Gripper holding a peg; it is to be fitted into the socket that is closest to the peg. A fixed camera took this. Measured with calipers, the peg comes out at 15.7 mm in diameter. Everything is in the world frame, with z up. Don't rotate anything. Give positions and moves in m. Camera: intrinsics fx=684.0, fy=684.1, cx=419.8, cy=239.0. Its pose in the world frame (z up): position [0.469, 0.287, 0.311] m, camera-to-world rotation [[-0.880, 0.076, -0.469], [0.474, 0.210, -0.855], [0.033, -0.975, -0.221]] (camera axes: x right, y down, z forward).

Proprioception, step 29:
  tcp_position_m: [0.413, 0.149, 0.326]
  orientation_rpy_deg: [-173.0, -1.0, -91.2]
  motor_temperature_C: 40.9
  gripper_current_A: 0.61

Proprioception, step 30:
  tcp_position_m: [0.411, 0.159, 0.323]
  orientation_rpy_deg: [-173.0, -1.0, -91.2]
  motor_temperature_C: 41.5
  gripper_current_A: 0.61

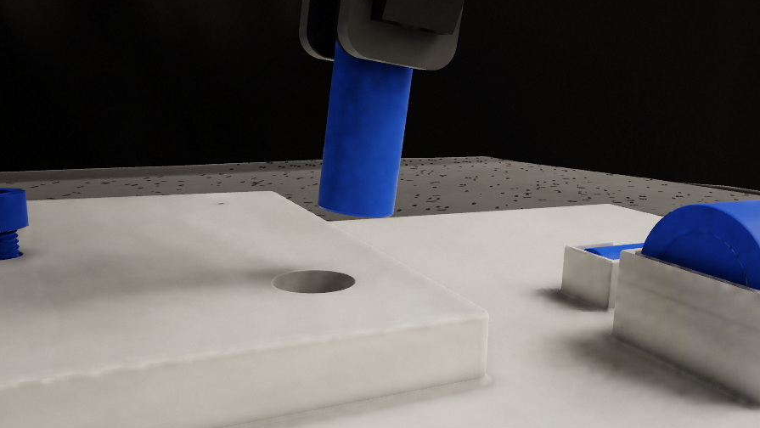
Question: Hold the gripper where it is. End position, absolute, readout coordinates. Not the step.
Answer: [0.411, 0.159, 0.323]

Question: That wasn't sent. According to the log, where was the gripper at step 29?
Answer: [0.413, 0.149, 0.326]

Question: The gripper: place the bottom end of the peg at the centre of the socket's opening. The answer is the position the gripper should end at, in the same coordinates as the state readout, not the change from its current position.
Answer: [0.420, 0.158, 0.309]
